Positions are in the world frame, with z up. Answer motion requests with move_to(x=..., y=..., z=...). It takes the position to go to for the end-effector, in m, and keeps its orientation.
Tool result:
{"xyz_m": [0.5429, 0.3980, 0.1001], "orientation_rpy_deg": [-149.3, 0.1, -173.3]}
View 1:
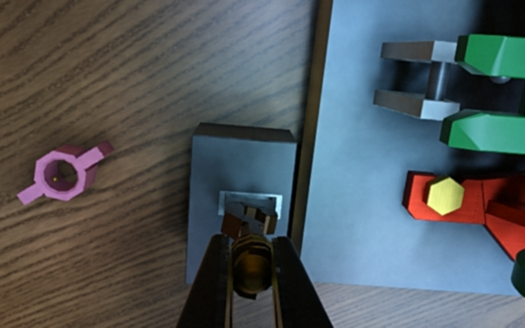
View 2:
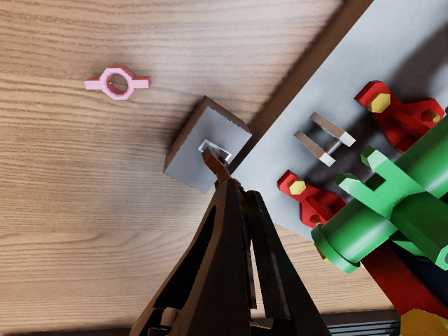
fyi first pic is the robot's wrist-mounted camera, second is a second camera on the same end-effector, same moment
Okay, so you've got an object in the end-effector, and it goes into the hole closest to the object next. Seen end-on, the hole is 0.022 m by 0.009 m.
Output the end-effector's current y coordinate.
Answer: 0.3980 m
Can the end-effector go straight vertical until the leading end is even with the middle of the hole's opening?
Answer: move_to(x=0.5429, y=0.3980, z=0.0987)
